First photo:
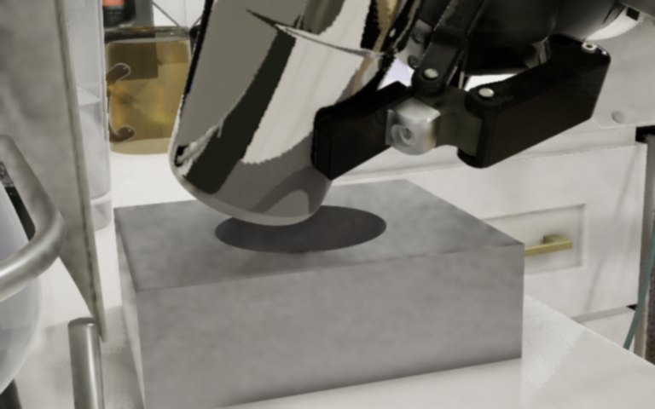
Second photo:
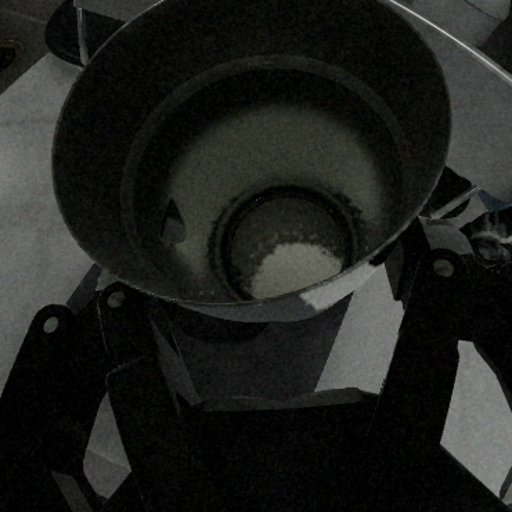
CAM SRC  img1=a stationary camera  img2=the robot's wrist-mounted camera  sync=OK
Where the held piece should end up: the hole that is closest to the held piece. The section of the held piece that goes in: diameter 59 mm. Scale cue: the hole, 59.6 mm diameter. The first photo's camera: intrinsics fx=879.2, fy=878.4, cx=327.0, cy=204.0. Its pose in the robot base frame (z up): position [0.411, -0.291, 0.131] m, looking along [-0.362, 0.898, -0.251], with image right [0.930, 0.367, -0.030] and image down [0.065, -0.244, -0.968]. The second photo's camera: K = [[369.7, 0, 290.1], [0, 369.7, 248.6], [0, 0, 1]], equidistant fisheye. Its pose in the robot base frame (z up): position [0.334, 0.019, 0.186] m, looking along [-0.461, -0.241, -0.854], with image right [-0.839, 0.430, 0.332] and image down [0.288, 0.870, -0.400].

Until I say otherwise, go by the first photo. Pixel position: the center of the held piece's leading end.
(241, 186)
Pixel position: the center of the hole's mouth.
(300, 226)
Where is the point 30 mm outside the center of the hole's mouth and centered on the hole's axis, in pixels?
(297, 141)
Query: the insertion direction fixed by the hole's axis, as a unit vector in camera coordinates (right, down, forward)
[0.03, 0.97, 0.25]
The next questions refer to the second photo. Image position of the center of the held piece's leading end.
(287, 250)
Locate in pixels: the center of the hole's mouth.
(221, 270)
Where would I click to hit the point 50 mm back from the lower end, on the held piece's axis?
(270, 201)
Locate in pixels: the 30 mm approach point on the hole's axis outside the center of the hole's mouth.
(236, 238)
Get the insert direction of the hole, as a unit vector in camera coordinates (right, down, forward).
[-0.33, 0.40, 0.85]
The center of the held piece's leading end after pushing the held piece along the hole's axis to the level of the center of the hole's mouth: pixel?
(278, 261)
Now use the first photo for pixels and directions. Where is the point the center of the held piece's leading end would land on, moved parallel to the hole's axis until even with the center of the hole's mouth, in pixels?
(243, 218)
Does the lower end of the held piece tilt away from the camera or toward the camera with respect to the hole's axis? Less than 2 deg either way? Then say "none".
away
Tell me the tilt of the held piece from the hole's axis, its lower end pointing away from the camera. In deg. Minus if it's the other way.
14
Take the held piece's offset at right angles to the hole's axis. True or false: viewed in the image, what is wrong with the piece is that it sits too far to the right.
False
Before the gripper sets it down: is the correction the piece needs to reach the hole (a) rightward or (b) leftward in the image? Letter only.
a
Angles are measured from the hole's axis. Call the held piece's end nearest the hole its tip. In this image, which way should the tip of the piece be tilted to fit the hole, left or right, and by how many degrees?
Right, 22 degrees
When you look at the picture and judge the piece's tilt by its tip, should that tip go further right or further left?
The tip should go further right.
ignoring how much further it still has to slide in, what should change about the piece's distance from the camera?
make it closer
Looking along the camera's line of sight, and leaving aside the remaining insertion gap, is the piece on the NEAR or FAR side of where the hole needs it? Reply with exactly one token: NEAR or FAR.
FAR
